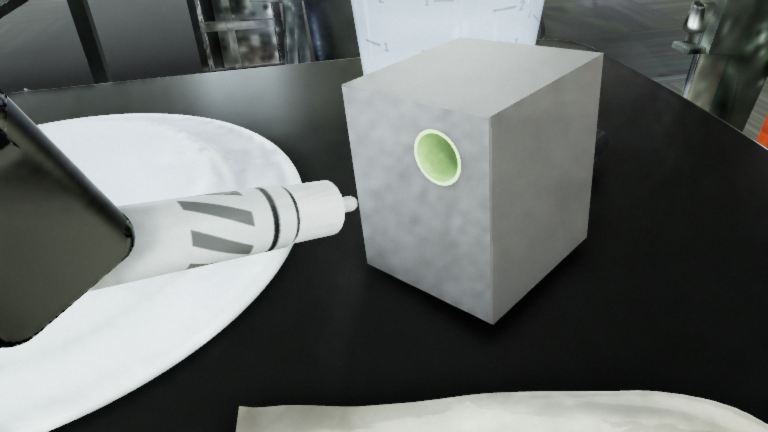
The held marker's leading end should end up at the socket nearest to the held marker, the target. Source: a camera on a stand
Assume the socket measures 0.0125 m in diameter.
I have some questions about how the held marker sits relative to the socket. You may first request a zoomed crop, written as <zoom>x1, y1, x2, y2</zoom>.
<zoom>110, 32, 510, 432</zoom>
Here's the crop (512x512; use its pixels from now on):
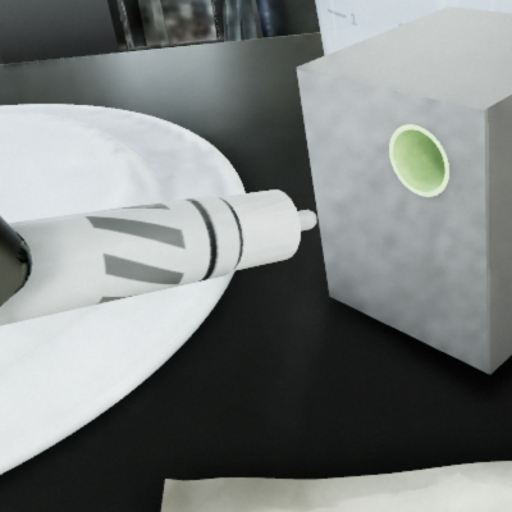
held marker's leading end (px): [314, 218]
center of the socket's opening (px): [418, 161]
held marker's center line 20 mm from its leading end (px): [208, 237]
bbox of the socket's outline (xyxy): [392, 129, 445, 192]
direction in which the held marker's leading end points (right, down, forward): [0.73, -0.15, 0.66]
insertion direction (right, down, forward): [0.69, -0.43, 0.58]
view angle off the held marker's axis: 51 degrees
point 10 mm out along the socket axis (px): [382, 182]
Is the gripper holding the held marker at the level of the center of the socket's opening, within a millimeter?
no
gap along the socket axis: 27.6 mm
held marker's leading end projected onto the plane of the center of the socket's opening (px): [422, 156]
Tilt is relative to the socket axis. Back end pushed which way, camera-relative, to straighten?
Away from the camera.
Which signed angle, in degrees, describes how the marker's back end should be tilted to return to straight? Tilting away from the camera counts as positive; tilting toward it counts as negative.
+7°
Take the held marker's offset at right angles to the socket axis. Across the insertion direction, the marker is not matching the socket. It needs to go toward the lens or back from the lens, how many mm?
Back from the lens, 1.6 mm.
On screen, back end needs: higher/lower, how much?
Lower, 15°
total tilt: 17 degrees
